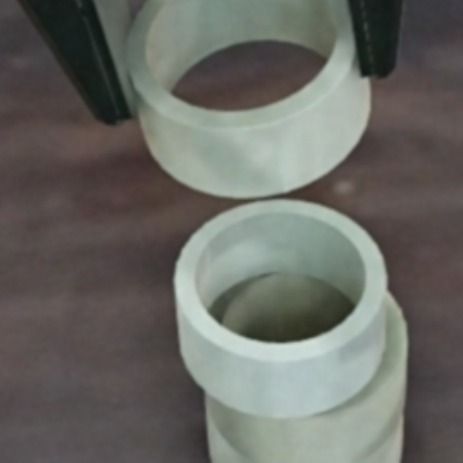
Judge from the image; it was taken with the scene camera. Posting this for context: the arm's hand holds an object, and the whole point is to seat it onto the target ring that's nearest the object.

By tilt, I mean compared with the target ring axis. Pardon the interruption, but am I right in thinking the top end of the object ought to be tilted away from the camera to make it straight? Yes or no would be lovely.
Yes
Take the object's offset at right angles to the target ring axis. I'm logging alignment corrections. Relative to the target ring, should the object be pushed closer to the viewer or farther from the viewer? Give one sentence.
It should be pushed closer to the viewer.
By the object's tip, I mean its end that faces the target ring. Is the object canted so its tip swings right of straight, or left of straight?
Right
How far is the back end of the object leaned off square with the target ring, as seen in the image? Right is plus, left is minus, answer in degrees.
-6°
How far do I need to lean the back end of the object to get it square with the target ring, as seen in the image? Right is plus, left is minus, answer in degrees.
6°
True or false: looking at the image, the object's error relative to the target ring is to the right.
False
